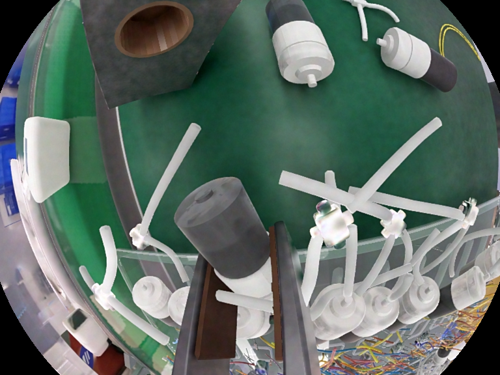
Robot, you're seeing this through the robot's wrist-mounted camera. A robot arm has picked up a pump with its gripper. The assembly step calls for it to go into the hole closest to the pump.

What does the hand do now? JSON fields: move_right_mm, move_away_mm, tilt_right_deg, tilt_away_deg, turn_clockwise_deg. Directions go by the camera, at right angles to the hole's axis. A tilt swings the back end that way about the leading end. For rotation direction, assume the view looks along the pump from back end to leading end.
{"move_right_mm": 0.5, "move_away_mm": -2.3, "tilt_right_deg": -10, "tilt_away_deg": -17, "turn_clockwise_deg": 0}

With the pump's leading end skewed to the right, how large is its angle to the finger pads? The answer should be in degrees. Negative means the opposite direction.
0

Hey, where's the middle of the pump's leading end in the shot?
(202, 193)

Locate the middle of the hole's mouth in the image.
(154, 32)

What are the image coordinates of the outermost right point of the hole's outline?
(189, 23)

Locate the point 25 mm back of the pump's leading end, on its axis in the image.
(237, 245)

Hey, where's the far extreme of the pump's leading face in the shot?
(197, 183)

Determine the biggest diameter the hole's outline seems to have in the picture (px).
72 px

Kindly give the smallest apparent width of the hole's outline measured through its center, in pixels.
45 px

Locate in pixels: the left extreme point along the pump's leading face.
(173, 211)

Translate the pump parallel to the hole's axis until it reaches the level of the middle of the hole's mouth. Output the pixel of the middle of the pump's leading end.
(154, 36)

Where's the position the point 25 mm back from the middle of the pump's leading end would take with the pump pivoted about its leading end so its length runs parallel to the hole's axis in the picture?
(232, 261)

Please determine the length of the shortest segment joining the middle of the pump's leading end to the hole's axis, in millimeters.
2 mm
